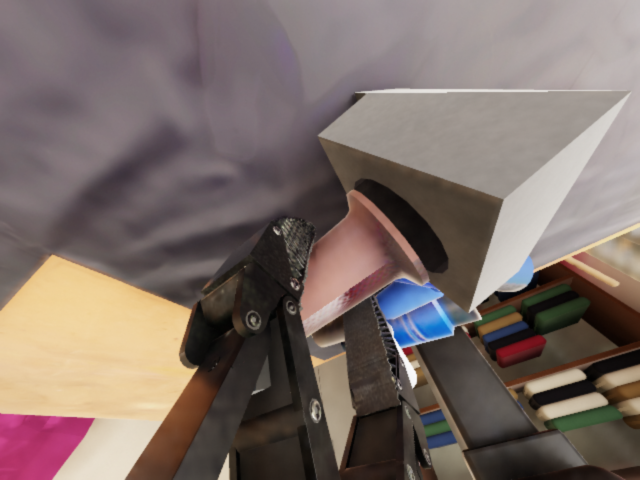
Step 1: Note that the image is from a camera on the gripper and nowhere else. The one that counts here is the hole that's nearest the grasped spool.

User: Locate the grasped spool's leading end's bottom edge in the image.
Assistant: (424, 281)
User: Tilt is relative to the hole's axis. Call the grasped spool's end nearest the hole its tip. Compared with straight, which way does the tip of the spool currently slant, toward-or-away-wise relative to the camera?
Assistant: Toward the camera
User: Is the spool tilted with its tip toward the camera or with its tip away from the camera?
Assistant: It's tilted 6.1° with its tip toward the camera.
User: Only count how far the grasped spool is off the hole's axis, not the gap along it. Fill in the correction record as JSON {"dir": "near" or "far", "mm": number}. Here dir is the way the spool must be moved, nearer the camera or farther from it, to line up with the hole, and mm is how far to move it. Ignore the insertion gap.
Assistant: {"dir": "near", "mm": 5.7}
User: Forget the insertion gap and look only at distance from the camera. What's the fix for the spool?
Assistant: Move it toward the camera.
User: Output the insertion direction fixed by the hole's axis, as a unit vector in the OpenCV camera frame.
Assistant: [0.76, -0.65, 0.00]
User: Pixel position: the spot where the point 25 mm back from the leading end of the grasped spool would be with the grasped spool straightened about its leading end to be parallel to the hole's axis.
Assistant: (358, 258)
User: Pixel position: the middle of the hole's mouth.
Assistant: (393, 227)
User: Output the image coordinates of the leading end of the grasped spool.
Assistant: (385, 235)
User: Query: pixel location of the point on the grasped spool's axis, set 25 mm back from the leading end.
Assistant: (356, 256)
